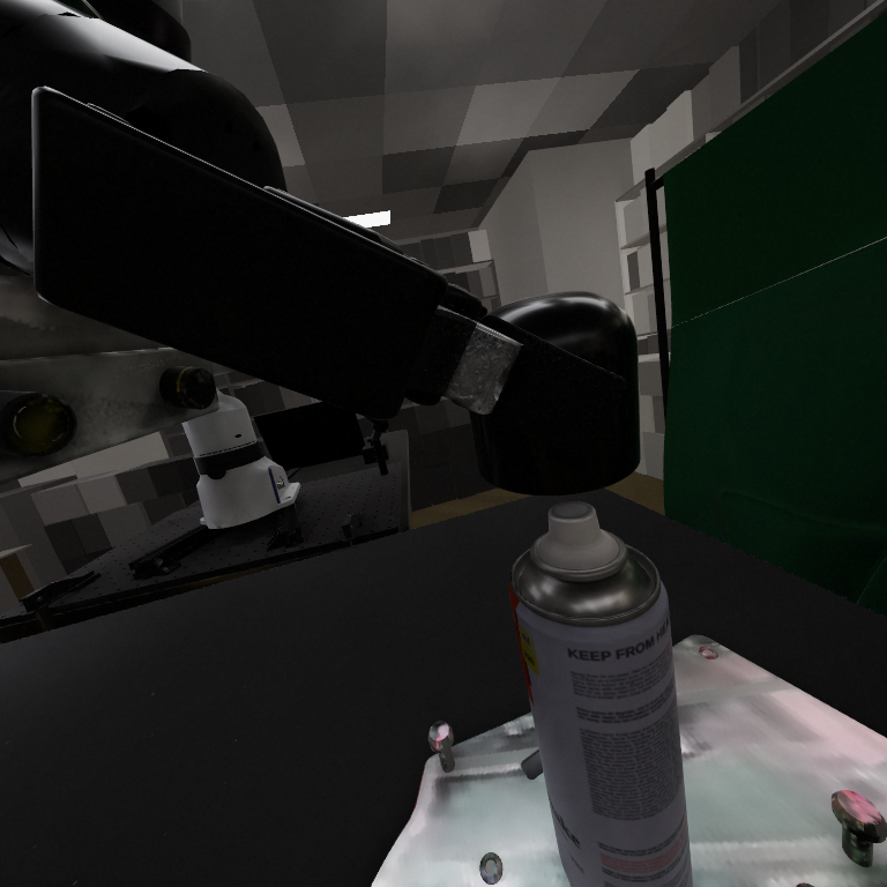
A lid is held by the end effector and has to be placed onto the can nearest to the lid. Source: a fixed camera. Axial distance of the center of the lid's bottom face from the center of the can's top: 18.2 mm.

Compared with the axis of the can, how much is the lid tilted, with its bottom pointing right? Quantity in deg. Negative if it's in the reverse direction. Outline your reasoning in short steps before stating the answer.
Bottom at x=553, y=456
50 mm back along its center line: x=539, y=306
If it were straight, that would be at x=531, y=309
The difference has a component of 8.2 px right
At about 3.38 px/mm, that's 8.2 / 3.38 = 2.4 mm
Its upper end leans asin(2.4 / 50) = 3° that way, so its bottom points left
Final answer: -3
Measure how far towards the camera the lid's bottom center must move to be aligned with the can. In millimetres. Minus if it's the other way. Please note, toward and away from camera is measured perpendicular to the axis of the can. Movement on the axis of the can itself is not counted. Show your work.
Bottom at x=553, y=456, can at x=570, y=509
Gap along the axis ≈ 18.2 mm
Pushed straight on, it lands at x=560, y=504
Its miss has a component of 5.8 px farther from the camera
Scale that way ≈ 1.21 px/mm
Offset = 5.8 / 1.21 = 4.8 mm
Final answer: 4.8
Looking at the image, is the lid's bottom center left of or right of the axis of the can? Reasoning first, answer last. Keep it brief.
Bottom at x=553, y=456, can at x=570, y=509
Gap along the axis ≈ 18.2 mm
Pushed straight on, it lands at x=560, y=504
Its miss has a component of 9.3 px left
Scale that way ≈ 2.97 px/mm
Offset = 9.3 / 2.97 = 3.1 mm
Final answer: Left
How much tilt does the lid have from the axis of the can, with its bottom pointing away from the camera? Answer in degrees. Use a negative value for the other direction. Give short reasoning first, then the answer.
If it were straight, the lid would be seen about 73° from end-on
It's seen about 65° from end-on
Its upper end leans 73 - 65 = 8° closer to the camera, so its bottom points farther from the camera
Final answer: 8
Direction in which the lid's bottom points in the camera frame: [0.19, 0.92, 0.35]
